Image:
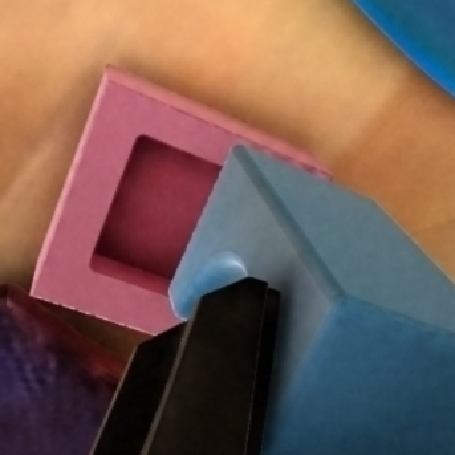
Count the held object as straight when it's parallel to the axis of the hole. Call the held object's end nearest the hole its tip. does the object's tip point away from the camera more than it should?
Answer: no

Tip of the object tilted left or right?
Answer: Left

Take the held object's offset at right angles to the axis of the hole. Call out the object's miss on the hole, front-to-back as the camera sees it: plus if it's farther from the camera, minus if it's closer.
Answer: -5 mm

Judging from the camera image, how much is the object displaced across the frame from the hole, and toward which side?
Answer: 16 mm toward the right

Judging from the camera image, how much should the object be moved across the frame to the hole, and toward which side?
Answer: 16 mm toward the left
